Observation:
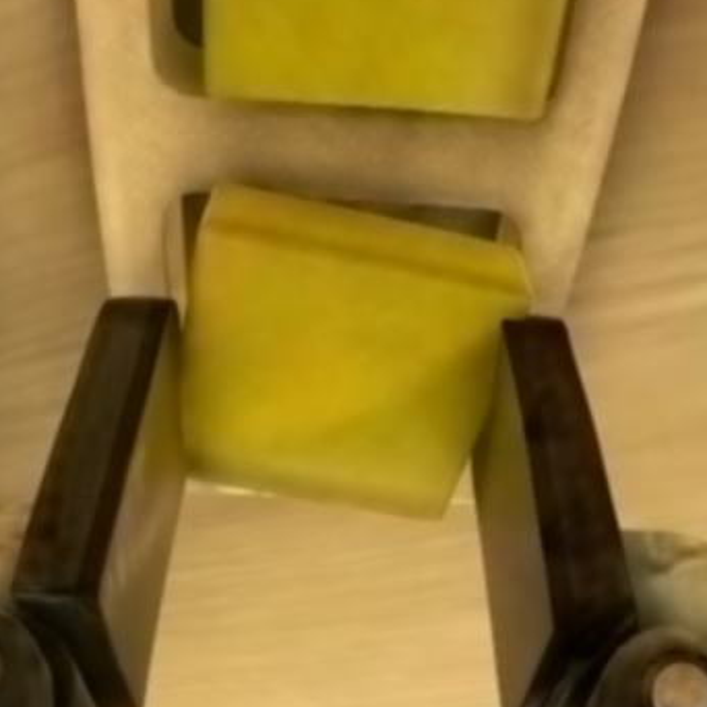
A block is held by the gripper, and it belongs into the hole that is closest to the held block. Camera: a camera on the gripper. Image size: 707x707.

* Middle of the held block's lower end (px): [337, 336]
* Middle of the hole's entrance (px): [334, 338]
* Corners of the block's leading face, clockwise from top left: [215, 177], [521, 245], [436, 465], [178, 416]
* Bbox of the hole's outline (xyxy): [158, 191, 528, 454]
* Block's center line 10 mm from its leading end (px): [334, 390]
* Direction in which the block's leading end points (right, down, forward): [-0.01, -0.60, 0.80]
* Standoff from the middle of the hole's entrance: 5 mm
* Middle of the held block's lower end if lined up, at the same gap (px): [333, 367]
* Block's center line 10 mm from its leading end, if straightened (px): [335, 399]
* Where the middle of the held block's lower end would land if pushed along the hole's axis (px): [338, 307]
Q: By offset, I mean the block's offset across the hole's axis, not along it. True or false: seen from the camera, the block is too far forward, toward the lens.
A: True
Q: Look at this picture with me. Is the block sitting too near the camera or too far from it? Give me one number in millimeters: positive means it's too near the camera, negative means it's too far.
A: +5 mm
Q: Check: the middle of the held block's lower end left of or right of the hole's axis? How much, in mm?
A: 0 mm
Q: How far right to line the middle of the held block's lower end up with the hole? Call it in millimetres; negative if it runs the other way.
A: 0
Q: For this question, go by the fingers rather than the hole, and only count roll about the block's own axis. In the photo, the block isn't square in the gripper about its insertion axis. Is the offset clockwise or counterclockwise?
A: Clockwise
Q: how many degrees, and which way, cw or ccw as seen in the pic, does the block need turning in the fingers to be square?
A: 11° ccw
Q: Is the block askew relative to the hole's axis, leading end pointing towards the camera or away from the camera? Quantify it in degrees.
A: Away, 7 degrees
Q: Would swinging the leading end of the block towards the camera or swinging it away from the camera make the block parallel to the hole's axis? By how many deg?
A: Towards, 7 degrees
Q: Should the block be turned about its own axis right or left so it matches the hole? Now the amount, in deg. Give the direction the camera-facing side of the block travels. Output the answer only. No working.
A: Left, 9 degrees
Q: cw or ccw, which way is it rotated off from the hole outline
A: cw
